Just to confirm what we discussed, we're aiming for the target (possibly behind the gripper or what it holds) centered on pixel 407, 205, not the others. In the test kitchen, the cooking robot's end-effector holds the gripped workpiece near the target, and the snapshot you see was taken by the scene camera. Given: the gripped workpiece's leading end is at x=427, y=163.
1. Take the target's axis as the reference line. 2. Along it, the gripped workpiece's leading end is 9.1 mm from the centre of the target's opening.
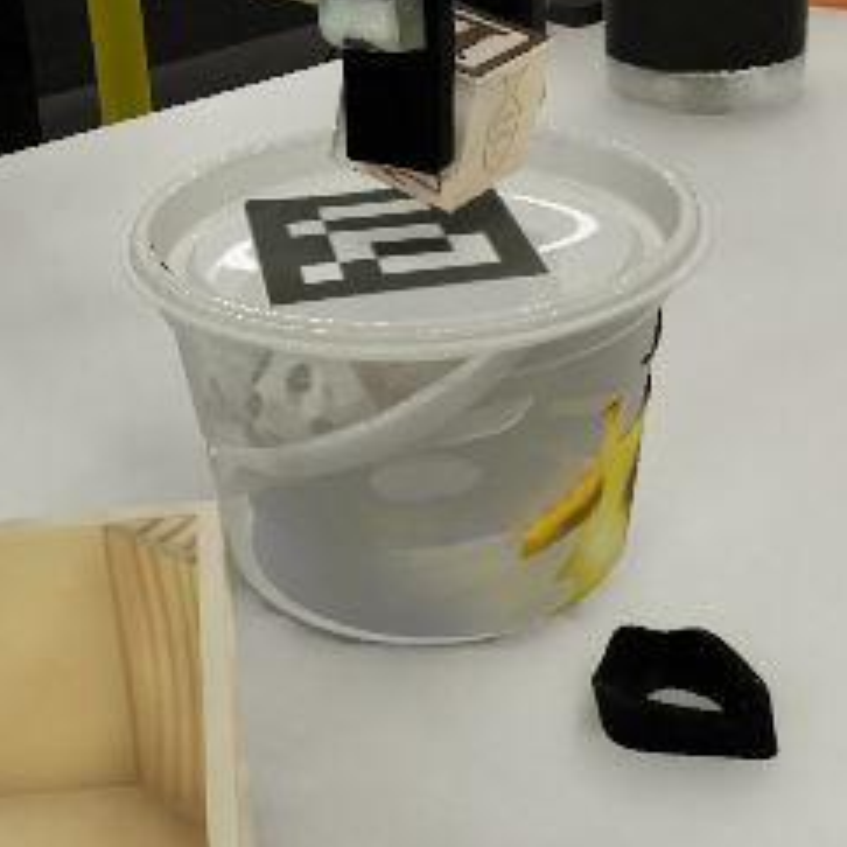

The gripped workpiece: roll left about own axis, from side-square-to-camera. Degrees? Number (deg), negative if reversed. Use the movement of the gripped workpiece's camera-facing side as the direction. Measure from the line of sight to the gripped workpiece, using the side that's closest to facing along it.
27.8
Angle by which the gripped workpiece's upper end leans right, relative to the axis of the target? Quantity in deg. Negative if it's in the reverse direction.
11.9
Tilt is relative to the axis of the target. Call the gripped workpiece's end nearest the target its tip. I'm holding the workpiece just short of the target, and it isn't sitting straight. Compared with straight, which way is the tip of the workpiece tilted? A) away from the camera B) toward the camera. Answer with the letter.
A
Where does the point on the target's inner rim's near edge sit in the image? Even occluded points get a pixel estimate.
x=410, y=318
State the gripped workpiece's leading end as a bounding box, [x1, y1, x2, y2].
[327, 116, 526, 215]
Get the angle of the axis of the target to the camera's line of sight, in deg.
68.2°
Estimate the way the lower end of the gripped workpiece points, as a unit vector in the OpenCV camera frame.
[-0.08, 0.84, 0.53]
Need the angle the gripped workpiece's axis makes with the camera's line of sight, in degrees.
62.6°
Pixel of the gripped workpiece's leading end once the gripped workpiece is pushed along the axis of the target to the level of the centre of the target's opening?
x=429, y=204
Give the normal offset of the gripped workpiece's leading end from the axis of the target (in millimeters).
4.6 mm
